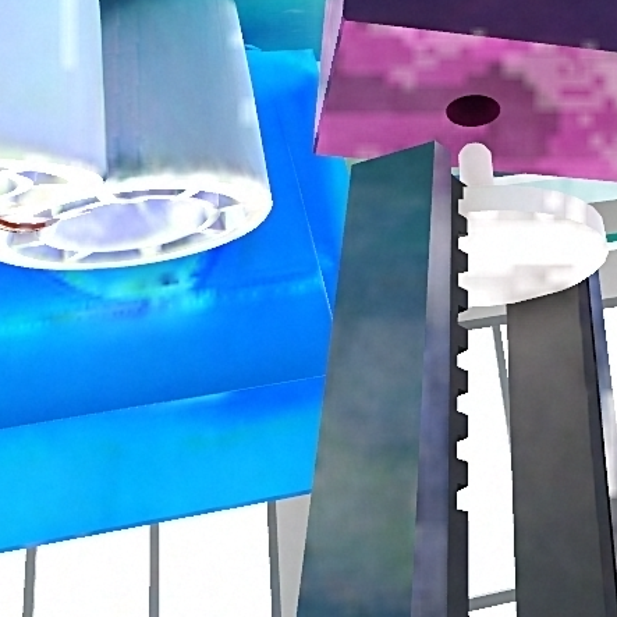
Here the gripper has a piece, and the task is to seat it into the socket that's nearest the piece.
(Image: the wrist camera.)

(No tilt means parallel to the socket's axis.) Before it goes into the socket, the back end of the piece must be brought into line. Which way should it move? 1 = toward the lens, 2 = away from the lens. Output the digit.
1
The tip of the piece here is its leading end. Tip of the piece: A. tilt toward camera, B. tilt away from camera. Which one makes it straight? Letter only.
B
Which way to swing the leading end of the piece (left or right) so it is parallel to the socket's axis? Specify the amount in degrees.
right, 1°
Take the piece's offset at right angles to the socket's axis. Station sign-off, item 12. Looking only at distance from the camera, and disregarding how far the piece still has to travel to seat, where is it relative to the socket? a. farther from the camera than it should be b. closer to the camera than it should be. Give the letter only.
a
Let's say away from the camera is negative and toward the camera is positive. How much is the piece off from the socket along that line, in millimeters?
-7.8 mm
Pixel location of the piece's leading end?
[474, 148]
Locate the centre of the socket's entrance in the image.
[473, 111]
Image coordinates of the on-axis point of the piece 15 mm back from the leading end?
[482, 254]
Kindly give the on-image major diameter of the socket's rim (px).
54 px
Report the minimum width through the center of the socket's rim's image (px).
32 px
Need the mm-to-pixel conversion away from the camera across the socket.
4.2
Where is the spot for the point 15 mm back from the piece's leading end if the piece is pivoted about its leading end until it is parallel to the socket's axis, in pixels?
[481, 249]
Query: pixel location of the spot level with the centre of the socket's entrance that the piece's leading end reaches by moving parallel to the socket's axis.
[473, 142]
